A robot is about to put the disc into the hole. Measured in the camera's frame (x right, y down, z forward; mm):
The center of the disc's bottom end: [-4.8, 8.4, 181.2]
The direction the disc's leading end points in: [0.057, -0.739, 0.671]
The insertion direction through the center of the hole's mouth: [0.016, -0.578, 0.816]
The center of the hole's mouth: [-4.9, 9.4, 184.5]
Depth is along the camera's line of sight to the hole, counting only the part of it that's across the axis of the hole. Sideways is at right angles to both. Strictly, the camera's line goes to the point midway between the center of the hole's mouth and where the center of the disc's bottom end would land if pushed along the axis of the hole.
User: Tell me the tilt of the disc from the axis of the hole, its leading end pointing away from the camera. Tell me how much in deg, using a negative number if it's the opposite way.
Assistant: -13
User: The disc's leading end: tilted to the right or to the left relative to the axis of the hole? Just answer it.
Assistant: Right
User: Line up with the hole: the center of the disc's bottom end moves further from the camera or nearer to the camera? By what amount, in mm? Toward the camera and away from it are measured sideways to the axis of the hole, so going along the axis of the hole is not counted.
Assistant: 2.7 mm further
